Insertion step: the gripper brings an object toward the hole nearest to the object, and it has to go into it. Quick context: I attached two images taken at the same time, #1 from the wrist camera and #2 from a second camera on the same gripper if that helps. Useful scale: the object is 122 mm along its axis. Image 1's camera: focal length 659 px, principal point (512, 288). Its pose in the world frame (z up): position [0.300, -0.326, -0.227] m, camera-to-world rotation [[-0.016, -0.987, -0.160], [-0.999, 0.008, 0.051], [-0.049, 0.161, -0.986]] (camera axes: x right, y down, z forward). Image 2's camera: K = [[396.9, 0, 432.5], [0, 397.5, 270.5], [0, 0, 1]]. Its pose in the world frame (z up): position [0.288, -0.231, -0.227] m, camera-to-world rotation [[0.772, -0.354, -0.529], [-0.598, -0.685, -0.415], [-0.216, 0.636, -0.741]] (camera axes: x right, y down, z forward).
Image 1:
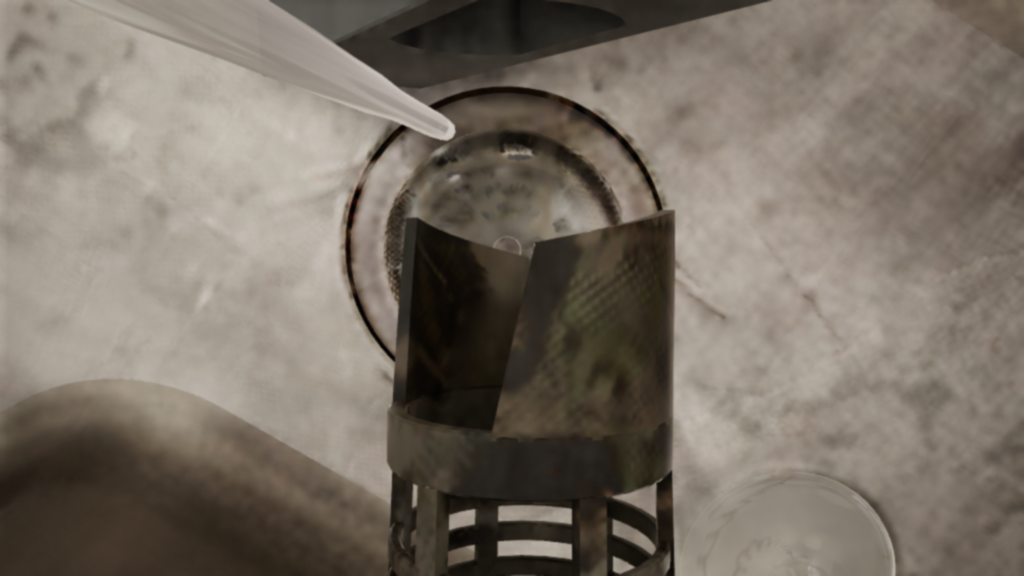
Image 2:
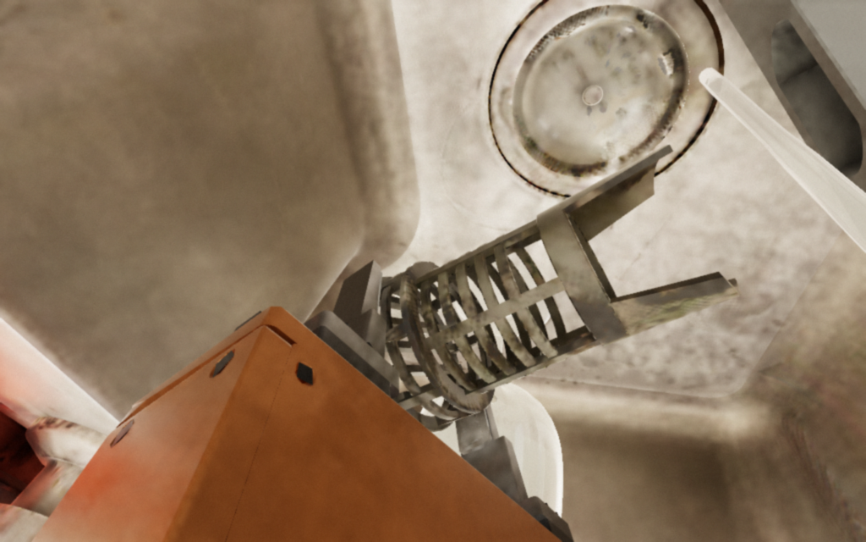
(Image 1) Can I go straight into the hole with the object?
No. Tilt the object's back end 9.0 deg further from the camera, pivoting on its leading end. Shift the object 5 mm to the left and 29 mm further from the camera. Then slide it straight in.
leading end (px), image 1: (531, 213)
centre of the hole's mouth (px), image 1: (503, 32)
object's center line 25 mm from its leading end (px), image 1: (530, 347)
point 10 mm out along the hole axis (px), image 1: (504, 79)
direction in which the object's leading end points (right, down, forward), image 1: [0.01, -1.00, 0.00]
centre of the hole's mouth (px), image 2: (811, 100)
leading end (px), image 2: (705, 216)
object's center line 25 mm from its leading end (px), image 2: (626, 252)
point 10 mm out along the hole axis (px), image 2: (772, 118)
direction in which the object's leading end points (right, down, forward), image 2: [0.81, -0.44, -0.40]
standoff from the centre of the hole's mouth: 38 mm

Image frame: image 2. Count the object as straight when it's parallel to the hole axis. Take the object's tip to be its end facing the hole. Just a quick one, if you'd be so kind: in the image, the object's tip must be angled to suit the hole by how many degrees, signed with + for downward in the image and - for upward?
+4.1°

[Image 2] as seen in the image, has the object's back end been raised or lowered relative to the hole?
it's been lowered.

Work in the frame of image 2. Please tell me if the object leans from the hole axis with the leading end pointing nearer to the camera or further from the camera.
further
